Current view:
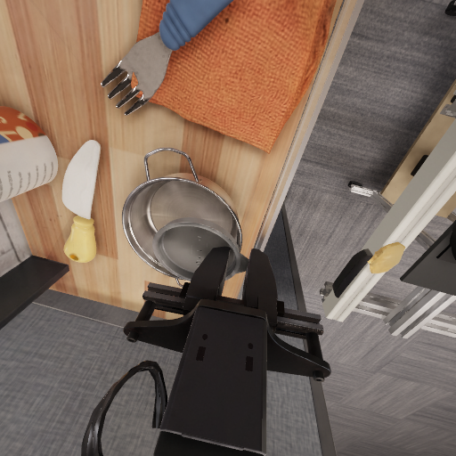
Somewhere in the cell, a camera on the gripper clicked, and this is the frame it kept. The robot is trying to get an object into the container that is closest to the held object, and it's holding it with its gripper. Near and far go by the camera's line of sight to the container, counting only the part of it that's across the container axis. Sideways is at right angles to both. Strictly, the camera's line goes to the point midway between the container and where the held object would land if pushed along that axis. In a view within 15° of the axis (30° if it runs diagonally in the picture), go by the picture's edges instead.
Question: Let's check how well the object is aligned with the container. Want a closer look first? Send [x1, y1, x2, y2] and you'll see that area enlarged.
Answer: [80, 70, 360, 350]
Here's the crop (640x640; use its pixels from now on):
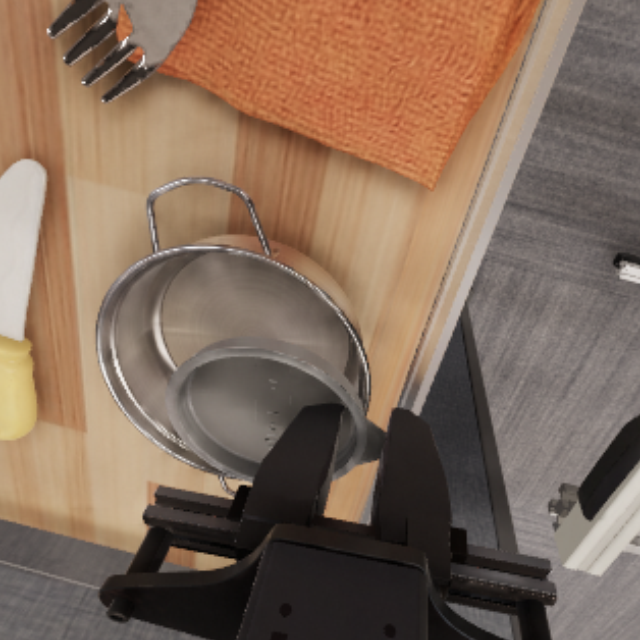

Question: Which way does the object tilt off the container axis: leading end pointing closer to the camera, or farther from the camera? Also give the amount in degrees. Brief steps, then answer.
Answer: If it were straight, the object would be seen about 40° from end-on
It's seen about 48° from end-on
Its rear end leans 48 - 40 = 8° farther from the camera, so its leading end points closer to the camera
Answer: closer, 8 degrees

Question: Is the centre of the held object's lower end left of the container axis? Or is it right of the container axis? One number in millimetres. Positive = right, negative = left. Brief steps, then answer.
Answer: Leading end at (271, 409), container at (230, 380)
Gap along the axis ≈ 11.1 mm
Pushed straight in, it lands at (279, 389)
Its miss has a component of 48.2 px right
Scale that way ≈ 2.92 px/mm
Offset = 48.2 / 2.92 = 16.5 mm
Answer: 16.5

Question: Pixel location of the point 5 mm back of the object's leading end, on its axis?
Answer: (267, 420)

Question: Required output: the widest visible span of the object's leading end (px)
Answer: 188 px

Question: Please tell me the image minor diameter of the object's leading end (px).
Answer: 126 px

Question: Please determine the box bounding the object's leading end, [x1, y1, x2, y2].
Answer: [181, 335, 364, 468]

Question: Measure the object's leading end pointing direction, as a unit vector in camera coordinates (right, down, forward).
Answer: [0.15, -0.64, 0.76]

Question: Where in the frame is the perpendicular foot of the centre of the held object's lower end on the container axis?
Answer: (219, 399)
